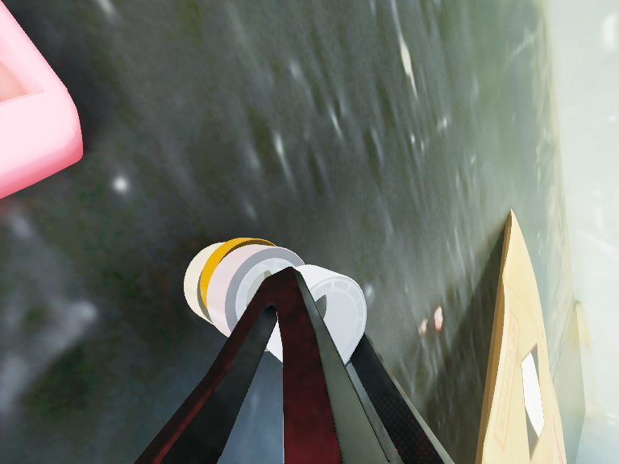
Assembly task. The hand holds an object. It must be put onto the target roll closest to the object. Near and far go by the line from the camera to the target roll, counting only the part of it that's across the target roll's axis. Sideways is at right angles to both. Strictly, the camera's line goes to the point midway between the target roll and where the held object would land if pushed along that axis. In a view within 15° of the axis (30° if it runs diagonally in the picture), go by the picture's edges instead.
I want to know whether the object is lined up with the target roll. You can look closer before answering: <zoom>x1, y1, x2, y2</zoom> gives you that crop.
<zoom>170, 210, 370, 410</zoom>
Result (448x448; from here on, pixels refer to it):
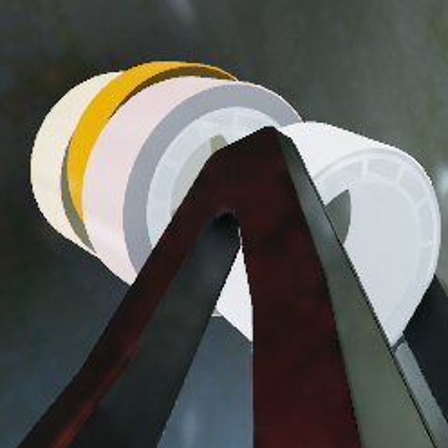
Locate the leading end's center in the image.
(294, 226)
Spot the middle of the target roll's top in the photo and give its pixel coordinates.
(230, 198)
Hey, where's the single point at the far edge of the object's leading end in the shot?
(364, 251)
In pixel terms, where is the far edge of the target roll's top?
(312, 227)
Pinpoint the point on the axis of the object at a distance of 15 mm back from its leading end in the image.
(350, 258)
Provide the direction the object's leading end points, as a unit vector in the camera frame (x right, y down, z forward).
[-0.60, -0.12, 0.79]
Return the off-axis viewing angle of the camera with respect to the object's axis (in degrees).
41°
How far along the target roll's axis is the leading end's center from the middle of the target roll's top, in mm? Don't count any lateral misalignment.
16 mm
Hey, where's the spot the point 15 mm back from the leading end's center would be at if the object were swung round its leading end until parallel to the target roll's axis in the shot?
(355, 248)
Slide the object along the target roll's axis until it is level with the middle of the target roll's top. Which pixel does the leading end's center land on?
(241, 207)
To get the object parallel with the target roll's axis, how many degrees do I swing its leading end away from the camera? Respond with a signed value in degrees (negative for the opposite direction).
-1
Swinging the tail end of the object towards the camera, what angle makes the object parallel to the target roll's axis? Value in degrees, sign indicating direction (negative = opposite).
-1
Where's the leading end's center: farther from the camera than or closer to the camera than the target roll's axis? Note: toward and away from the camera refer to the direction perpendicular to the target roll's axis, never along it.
farther
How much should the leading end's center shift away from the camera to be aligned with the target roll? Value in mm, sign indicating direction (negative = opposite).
-3
